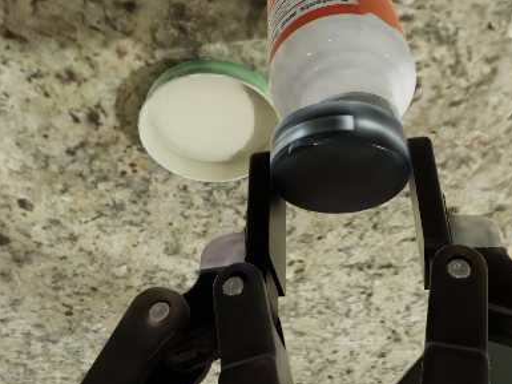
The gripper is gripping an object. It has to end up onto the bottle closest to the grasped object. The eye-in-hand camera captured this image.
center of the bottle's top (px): [351, 132]
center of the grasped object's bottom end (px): [337, 142]
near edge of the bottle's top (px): [344, 92]
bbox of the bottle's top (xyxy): [299, 91, 401, 168]
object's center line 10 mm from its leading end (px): [339, 170]
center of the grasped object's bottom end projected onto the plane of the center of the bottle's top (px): [335, 129]
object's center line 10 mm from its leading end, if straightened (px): [341, 165]

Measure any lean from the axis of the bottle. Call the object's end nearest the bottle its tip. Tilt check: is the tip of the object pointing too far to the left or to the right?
right

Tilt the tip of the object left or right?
Left

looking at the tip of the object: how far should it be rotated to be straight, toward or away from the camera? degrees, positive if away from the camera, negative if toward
+12°

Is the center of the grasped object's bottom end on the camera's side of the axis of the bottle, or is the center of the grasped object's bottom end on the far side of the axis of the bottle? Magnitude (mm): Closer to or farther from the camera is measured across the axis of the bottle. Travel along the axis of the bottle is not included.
2.2 mm to the camera's side
